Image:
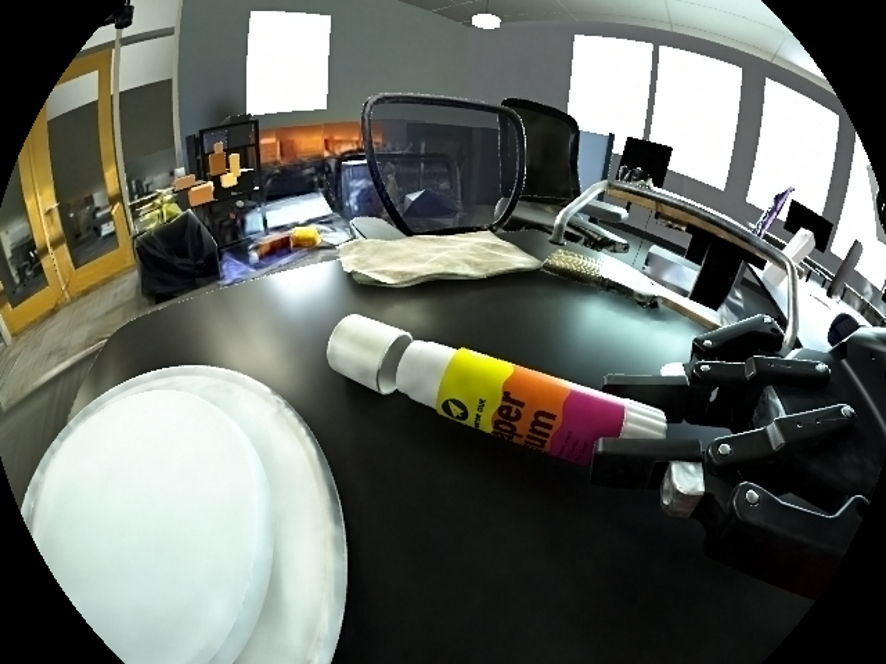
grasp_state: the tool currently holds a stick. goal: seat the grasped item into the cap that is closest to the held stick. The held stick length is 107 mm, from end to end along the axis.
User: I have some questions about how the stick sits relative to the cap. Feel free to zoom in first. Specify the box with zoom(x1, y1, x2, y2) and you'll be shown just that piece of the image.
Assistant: zoom(330, 220, 680, 570)
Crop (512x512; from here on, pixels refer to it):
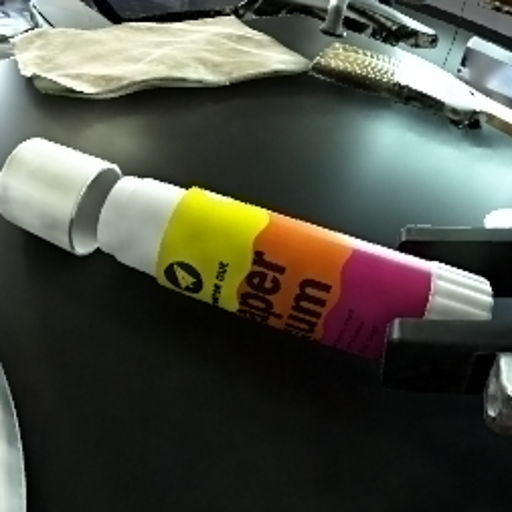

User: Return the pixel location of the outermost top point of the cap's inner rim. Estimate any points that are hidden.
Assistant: (115, 168)

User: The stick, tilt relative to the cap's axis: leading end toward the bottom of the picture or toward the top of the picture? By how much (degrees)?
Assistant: 2 degrees down

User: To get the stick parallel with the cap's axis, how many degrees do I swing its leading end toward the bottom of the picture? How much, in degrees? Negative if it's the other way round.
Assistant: -2

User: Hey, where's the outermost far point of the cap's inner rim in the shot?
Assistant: (114, 217)

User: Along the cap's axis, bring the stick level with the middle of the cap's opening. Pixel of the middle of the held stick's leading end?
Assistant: (97, 205)

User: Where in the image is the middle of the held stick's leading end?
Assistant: (117, 213)

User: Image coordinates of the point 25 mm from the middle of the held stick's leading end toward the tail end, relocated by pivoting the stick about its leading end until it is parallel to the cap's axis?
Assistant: (193, 243)

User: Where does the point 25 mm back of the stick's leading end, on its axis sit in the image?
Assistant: (193, 241)

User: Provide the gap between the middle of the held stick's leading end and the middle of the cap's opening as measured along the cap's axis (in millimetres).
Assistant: 7.1

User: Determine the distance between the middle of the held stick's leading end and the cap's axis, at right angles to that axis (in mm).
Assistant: 2.4
